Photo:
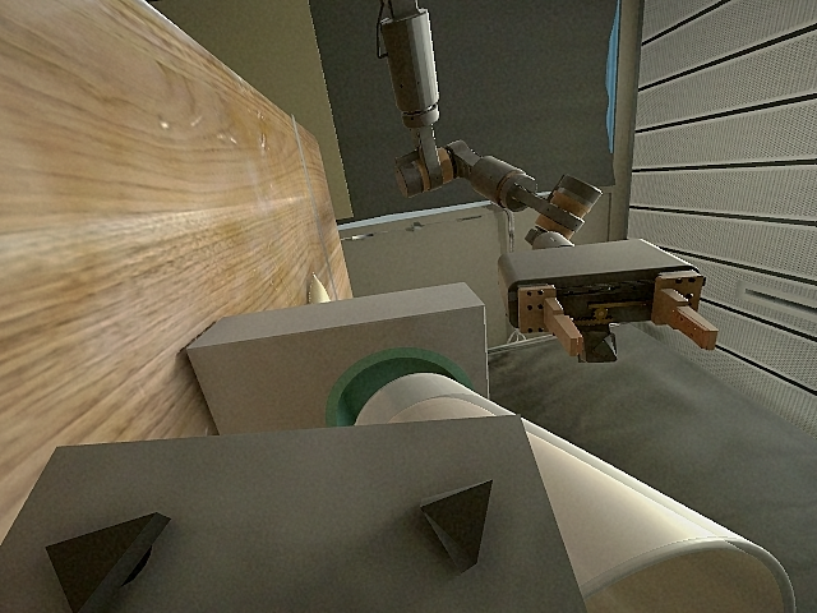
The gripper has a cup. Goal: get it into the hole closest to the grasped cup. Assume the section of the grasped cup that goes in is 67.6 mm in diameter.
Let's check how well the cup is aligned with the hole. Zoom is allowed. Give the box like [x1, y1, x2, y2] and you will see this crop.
[240, 280, 540, 580]
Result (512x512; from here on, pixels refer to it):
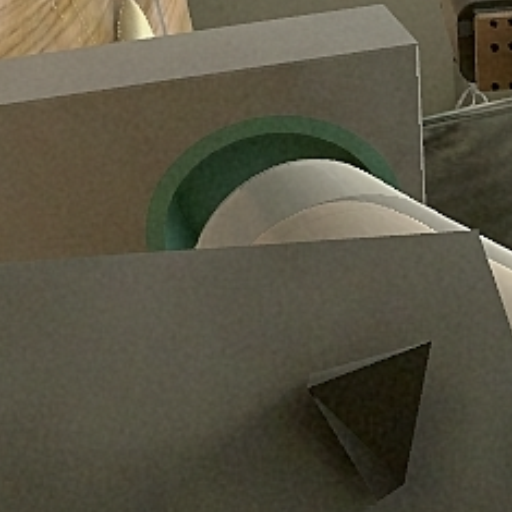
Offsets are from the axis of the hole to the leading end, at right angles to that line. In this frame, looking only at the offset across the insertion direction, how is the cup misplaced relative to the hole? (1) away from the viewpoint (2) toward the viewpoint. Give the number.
2
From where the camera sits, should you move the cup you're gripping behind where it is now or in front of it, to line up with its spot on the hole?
Behind
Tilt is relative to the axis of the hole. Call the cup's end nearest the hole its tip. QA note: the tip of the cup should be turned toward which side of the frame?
Right
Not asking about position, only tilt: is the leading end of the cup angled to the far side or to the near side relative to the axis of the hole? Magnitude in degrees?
far side, 6°
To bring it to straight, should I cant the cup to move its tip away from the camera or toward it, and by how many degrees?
Tip toward the camera, 6°
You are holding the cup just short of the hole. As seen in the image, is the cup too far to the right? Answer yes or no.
Yes
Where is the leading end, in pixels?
(299, 259)
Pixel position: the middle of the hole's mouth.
(277, 232)
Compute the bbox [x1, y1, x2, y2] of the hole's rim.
[164, 132, 387, 319]
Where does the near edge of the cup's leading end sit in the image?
(283, 160)
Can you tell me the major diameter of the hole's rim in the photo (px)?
224 px
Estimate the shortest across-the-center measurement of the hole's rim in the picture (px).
185 px
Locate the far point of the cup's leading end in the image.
(313, 348)
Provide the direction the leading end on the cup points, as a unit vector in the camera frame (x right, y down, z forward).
[-0.30, -0.21, 0.93]
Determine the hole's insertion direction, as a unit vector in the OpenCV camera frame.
[-0.09, -0.34, 0.94]
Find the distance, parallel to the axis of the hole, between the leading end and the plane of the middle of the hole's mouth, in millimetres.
21.5 mm
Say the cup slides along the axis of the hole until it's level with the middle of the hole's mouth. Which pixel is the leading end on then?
(291, 211)
